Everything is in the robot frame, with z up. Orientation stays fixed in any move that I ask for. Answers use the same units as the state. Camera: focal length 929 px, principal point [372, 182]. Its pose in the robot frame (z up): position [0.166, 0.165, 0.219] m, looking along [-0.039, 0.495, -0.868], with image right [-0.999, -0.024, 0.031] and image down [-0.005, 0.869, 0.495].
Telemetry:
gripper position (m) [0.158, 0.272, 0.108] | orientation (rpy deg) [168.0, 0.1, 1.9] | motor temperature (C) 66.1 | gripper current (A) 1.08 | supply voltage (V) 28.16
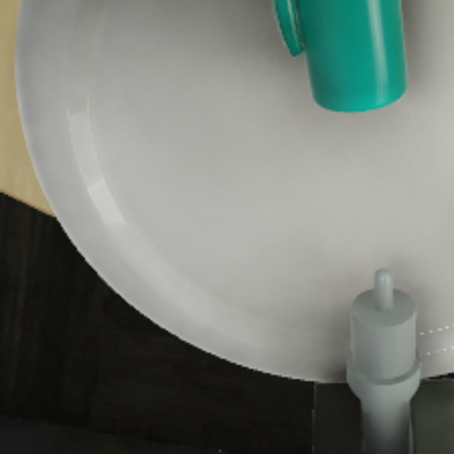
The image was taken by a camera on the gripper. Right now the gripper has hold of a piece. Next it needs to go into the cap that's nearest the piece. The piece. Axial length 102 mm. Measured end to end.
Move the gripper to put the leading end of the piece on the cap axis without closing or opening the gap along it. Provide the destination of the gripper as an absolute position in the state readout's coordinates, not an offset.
[0.158, 0.272, 0.108]
